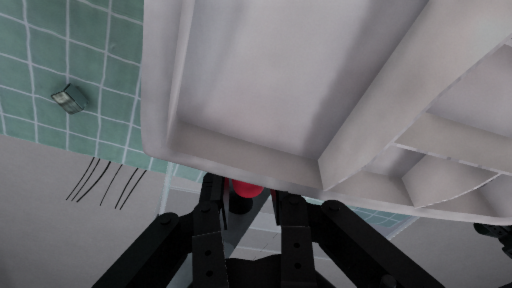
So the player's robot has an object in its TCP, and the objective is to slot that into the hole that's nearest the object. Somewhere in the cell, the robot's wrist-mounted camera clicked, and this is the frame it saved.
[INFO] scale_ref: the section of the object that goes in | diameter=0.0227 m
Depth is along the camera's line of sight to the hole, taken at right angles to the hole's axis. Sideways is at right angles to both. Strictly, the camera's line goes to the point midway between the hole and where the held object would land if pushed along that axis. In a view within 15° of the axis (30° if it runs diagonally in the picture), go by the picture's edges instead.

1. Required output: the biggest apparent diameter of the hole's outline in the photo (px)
33
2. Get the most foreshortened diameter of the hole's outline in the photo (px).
27
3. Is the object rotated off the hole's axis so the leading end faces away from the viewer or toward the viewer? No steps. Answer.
Away
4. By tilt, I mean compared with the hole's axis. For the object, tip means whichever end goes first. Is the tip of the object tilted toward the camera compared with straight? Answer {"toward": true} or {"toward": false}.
{"toward": false}
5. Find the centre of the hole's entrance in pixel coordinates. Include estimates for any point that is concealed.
(237, 199)
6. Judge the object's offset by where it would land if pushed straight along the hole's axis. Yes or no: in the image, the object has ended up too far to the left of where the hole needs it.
No
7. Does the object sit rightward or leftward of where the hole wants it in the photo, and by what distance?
Rightward, 2.7 mm
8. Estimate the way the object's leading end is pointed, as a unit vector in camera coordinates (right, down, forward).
[0.01, 0.70, 0.72]
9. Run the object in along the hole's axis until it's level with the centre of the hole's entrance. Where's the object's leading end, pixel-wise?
(240, 202)
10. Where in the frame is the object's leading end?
(248, 186)
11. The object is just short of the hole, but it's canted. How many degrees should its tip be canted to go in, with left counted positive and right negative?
+18.1°
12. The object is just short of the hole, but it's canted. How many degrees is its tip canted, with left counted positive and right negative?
-18.1°
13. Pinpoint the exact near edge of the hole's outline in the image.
(230, 212)
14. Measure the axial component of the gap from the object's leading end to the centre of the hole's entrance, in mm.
19.1
